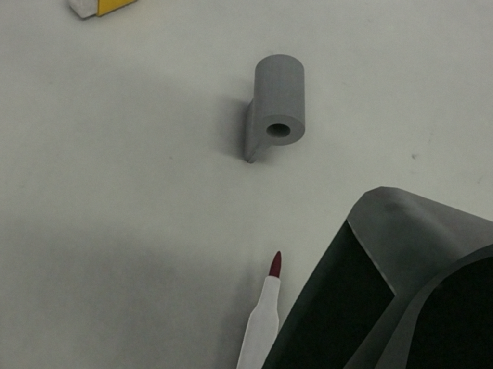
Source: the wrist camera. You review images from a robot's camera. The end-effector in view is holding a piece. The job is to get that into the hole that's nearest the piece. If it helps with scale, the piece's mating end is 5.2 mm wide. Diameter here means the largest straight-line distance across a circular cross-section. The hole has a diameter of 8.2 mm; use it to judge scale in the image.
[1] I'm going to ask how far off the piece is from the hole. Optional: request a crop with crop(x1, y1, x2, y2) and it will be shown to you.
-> crop(140, 79, 430, 369)
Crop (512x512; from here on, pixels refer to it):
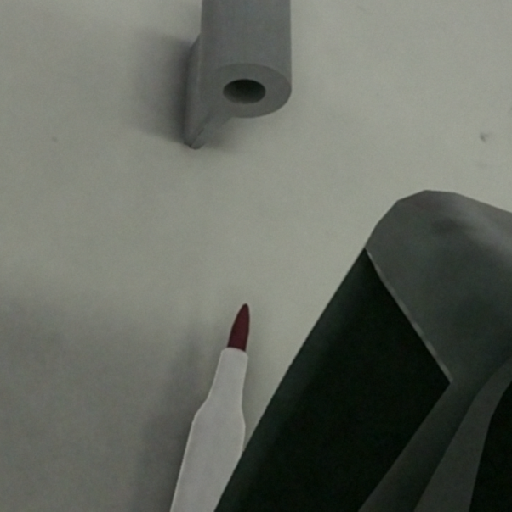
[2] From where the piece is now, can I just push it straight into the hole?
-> Not yet. Swing the piece's rear end 11° to the right, pivoting on its leading end. Move the piece 10 mm nearer to the camera. Then guide it straight in.
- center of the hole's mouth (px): x=244, y=91
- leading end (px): x=246, y=303
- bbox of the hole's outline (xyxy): [222, 78, 265, 104]
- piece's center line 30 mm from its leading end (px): x=208, y=475
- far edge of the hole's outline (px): x=244, y=104
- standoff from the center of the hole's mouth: 39 mm
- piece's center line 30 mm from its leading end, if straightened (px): x=243, y=480
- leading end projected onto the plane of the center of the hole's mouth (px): x=248, y=121
